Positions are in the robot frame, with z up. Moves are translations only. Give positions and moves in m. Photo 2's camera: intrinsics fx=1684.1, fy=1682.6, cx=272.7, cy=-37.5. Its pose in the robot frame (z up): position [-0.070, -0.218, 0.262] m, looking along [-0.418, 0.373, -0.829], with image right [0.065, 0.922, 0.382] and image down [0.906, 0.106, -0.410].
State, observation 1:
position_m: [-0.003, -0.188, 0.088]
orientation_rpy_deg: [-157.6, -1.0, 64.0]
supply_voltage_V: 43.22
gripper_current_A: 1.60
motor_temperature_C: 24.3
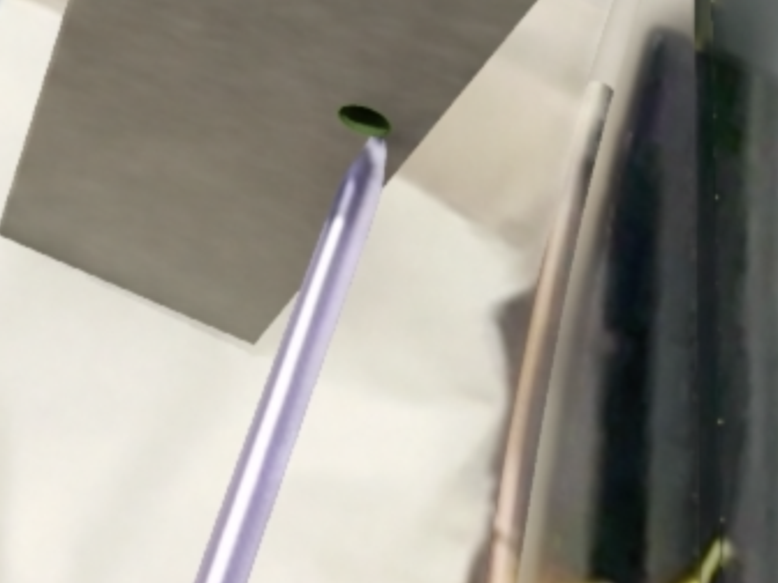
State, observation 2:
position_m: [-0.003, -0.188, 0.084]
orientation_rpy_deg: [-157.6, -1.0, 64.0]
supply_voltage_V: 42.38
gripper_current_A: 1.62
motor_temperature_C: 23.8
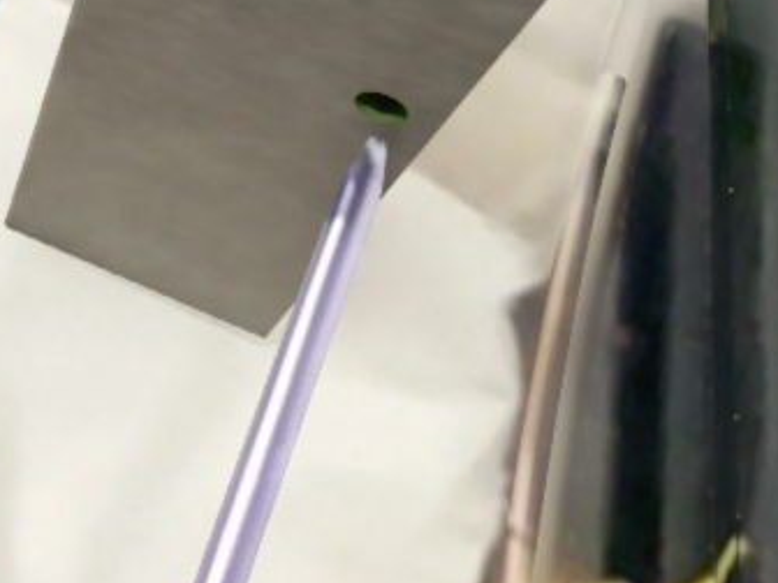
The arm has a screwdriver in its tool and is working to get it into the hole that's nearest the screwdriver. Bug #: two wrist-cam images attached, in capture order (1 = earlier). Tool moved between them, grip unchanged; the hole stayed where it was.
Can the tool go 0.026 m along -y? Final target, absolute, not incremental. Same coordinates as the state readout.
[-0.003, -0.214, 0.084]
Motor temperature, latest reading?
23.8 C
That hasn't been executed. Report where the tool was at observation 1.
[-0.003, -0.188, 0.088]
